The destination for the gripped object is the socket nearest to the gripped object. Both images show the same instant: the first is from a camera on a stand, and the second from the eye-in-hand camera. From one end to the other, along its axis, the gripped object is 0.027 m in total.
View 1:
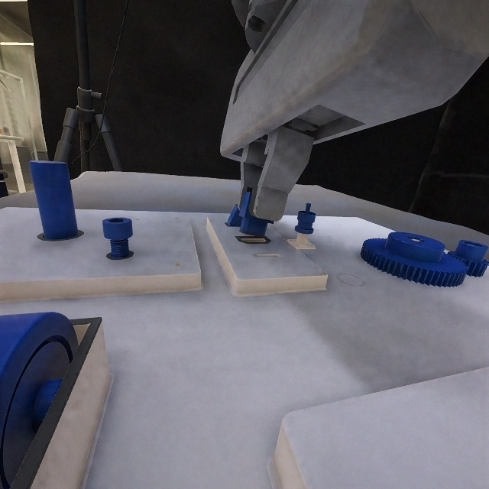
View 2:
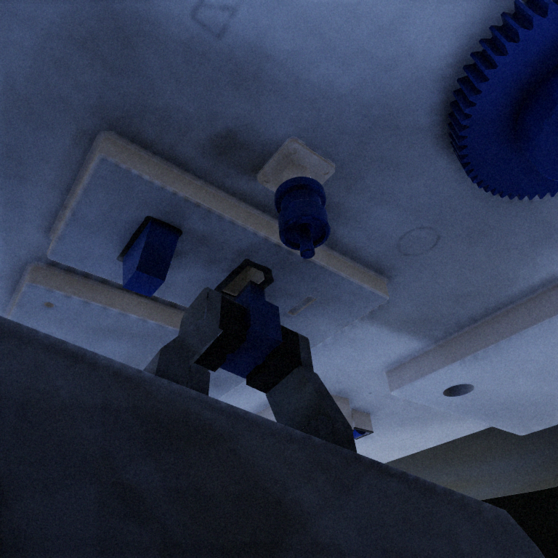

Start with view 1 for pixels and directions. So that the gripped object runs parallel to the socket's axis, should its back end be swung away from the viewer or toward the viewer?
Toward

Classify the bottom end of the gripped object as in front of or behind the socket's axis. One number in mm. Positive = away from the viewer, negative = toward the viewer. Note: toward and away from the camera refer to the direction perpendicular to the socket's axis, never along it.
-3.1

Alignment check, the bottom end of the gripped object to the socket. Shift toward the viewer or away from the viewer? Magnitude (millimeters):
3.1 mm away
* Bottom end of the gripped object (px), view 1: (252, 234)
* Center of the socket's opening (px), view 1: (254, 239)
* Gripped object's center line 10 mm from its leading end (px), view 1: (255, 220)
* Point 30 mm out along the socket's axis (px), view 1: (259, 196)
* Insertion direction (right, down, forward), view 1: [-0.09, 0.93, 0.35]
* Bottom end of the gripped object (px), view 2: (246, 299)
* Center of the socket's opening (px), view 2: (245, 283)
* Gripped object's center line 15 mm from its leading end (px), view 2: (247, 327)
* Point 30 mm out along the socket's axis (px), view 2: (246, 356)
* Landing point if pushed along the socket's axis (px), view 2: (246, 289)
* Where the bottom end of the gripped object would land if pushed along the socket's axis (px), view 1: (251, 240)
